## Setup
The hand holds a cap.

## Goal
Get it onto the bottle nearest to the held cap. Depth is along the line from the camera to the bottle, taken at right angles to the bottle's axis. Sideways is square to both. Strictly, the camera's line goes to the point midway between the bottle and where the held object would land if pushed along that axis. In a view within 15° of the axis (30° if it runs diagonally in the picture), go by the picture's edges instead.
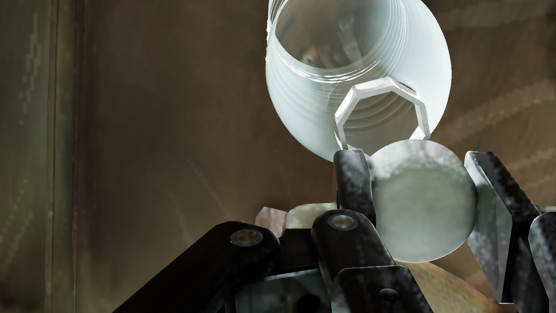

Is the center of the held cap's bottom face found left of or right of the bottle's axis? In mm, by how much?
Right, 0.2 mm
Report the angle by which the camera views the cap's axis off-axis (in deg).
29°
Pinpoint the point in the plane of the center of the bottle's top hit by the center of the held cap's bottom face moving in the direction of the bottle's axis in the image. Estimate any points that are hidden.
(406, 180)
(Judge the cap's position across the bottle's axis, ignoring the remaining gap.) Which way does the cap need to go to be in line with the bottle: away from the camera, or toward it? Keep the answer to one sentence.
It needs to go toward the camera.
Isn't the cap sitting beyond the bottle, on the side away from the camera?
Yes
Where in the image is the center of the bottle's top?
(383, 131)
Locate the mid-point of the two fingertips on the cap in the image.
(409, 185)
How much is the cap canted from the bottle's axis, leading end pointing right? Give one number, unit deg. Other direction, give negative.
1
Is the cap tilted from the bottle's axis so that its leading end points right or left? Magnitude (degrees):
Right, 1°
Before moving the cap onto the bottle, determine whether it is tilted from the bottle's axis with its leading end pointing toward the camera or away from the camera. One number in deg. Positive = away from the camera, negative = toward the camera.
-1
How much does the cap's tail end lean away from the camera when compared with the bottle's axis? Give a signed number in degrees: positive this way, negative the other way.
1
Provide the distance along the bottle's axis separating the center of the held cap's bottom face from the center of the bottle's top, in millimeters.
7.1 mm
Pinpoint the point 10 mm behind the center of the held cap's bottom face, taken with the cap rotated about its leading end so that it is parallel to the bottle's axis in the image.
(418, 209)
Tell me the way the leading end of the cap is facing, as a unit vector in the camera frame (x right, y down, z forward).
[0.02, -0.40, 0.91]
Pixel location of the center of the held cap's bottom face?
(410, 191)
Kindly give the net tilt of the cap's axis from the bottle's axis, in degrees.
2°
